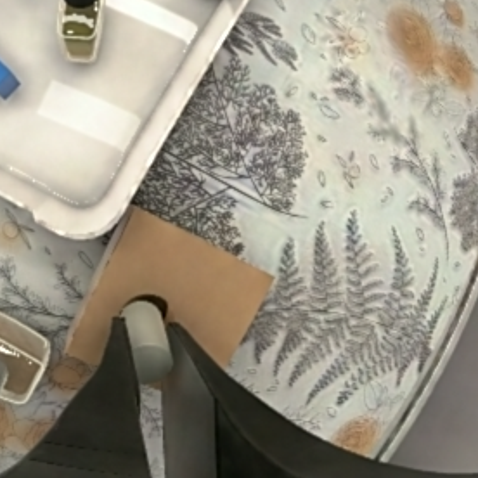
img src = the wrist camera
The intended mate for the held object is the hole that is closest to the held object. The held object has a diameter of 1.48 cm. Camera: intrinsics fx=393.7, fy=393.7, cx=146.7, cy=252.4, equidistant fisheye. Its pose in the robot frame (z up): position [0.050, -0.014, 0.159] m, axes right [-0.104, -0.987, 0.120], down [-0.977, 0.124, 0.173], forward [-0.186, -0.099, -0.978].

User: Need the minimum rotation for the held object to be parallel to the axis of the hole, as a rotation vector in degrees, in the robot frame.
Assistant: [2, 8, 0]

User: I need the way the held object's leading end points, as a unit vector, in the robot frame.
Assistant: [0.14, -0.04, -0.99]

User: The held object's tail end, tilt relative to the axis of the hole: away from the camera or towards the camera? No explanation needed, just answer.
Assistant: away

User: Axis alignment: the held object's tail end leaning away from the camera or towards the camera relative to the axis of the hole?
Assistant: away

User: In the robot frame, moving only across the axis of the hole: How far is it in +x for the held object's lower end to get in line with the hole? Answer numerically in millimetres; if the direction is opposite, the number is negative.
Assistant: -1.3

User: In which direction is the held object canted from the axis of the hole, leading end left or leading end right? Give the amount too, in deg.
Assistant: right, 4 deg
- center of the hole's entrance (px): [146, 321]
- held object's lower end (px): [140, 319]
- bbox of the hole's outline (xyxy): [118, 294, 174, 346]
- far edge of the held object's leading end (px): [146, 336]
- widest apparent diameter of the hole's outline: 57 px
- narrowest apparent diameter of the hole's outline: 52 px
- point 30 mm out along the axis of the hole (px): [159, 356]
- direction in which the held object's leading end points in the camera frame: [-0.09, -0.31, 0.94]
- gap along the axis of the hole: 1.3 mm
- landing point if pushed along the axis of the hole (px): [139, 318]
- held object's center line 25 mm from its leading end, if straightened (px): [149, 348]
